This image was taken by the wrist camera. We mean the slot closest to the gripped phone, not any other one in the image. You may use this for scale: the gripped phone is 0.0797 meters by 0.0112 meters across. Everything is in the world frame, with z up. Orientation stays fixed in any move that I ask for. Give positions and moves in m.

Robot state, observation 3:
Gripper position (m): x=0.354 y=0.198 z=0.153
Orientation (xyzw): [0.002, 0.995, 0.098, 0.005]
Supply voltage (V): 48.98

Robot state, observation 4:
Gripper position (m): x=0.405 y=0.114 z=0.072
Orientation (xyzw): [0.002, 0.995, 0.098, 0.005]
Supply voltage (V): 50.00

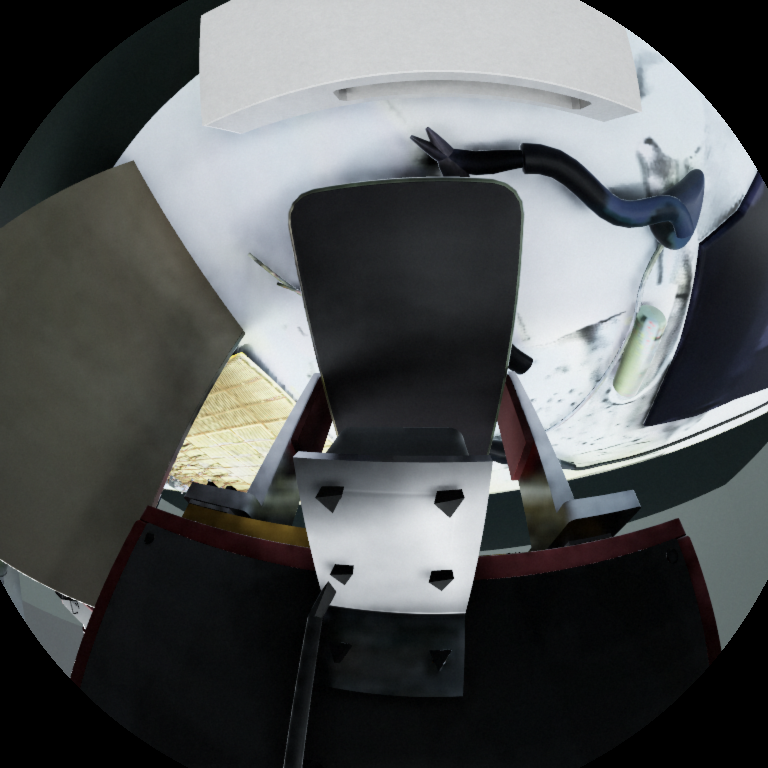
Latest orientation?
[0.002, 0.995, 0.098, 0.005]
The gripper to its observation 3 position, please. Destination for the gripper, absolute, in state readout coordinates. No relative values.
x=0.354 y=0.198 z=0.153
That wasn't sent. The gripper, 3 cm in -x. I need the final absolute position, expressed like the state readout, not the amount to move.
x=0.375 y=0.114 z=0.072
